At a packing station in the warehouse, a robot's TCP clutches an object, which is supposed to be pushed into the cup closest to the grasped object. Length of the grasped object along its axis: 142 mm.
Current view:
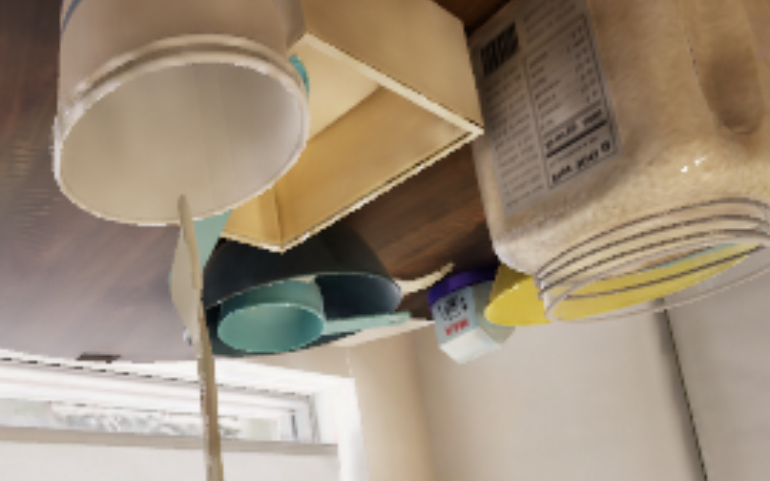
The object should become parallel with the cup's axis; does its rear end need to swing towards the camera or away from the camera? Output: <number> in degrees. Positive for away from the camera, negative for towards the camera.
22

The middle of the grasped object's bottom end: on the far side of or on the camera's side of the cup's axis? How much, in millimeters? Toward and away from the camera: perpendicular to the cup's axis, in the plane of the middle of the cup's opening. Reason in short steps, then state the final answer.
Leading end at [184, 215], cup at [177, 157]
Gap along the axis ≈ 19.5 mm
Pushed straight in, it lands at [178, 163]
Its miss has a component of 6.8 px away from the camera
Scale that way ≈ 1.75 px/mm
Offset = 6.8 / 1.75 = 3.9 mm
Final answer: far side, 3.9 mm
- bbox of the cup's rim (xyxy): [60, 62, 301, 222]
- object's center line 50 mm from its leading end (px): [198, 323]
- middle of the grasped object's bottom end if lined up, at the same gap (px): [183, 209]
